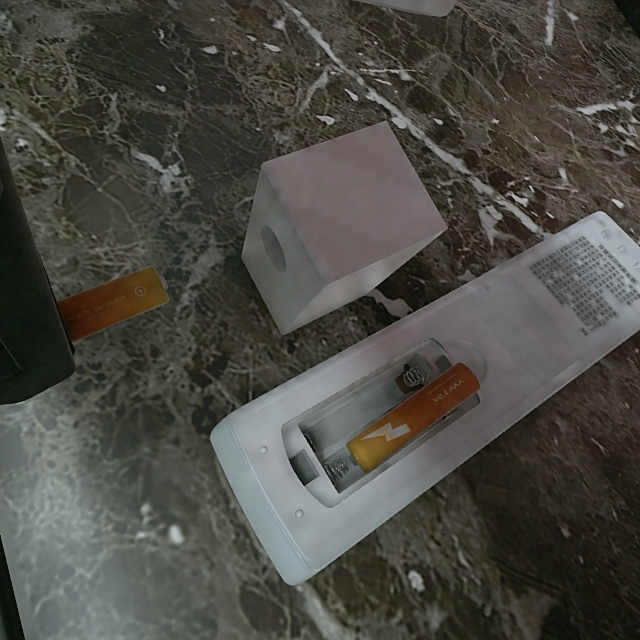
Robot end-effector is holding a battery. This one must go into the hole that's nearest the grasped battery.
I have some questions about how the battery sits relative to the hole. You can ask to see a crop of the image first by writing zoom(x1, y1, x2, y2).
zoom(10, 110, 350, 450)
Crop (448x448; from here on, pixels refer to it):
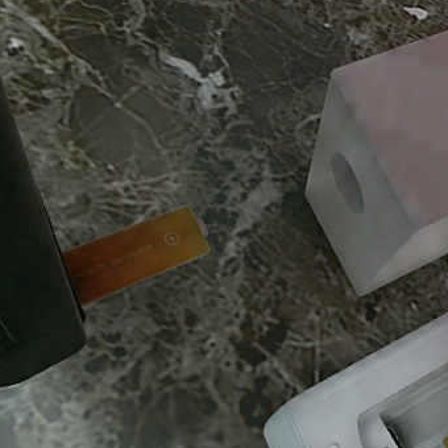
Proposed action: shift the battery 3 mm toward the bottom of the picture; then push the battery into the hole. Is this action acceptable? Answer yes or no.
Yes. It's already straight, so go ahead.
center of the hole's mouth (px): [347, 183]
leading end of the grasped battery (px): [205, 226]
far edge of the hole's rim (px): [337, 186]
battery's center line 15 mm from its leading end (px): [126, 257]
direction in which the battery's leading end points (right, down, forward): [0.85, -0.41, 0.32]
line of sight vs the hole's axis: 73°
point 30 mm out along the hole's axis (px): [211, 240]
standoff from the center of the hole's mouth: 30 mm
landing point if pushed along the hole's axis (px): [342, 169]
